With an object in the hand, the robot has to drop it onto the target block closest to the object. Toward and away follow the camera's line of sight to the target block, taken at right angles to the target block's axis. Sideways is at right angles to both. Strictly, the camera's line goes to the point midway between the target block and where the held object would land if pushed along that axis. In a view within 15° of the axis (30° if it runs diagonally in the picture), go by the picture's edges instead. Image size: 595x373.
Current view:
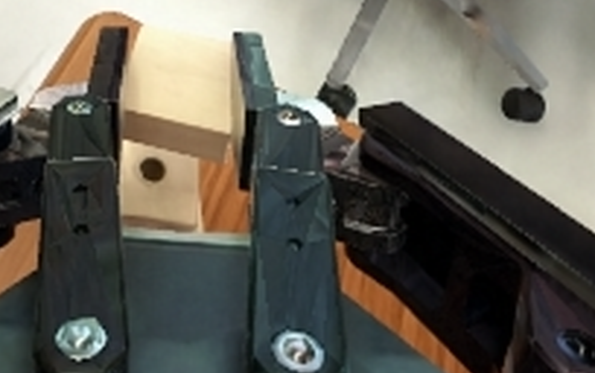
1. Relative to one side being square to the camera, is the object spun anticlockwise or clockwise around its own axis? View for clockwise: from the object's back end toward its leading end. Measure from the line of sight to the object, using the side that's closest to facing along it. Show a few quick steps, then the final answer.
Across its leading end, its midline runs from (127, 94) to (235, 119)
Square to the camera, that would run from (126, 101) to (235, 112)
So it's rolled about 9° clockwise
Answer: Clockwise
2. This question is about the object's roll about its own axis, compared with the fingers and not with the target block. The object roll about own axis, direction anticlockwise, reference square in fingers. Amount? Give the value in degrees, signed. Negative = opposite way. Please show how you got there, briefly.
Across its leading end, its midline runs from (127, 94) to (235, 119)
Square in the fingers, that would run from (125, 104) to (235, 109)
So it's rolled about 12° clockwise
Answer: -12
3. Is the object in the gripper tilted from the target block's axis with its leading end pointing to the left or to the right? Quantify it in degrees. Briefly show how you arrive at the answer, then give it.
Leading end at (180, 107)
10 mm back along its center line: (182, 84)
If it were straight, that would be at (189, 87)
The difference has a component of 7.7 px to the left
At about 3.86 px/mm, that's 7.7 / 3.86 = 2.0 mm
Its back end leans asin(2.0 / 10) = 12° that way, so its leading end points to the right
Answer: Right, 12°
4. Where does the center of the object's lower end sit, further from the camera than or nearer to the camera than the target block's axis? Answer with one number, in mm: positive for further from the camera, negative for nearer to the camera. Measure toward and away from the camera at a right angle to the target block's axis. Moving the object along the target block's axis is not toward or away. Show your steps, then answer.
Leading end at (180, 107), target block at (153, 169)
Gap along the axis ≈ 34.8 mm
Pushed straight on, it lands at (154, 165)
Its miss has a component of 4.4 px further from the camera
Scale that way ≈ 2.9 px/mm
Offset = 4.4 / 2.9 = 1.5 mm
Answer: 1.5
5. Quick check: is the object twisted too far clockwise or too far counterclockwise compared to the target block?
clockwise
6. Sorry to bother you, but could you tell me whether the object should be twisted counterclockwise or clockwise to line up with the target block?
Counterclockwise
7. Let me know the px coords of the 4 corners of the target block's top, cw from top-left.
(110, 118), (200, 133), (200, 225), (101, 210)
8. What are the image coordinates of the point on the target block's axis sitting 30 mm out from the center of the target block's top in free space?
(175, 120)
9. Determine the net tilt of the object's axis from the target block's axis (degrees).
11°
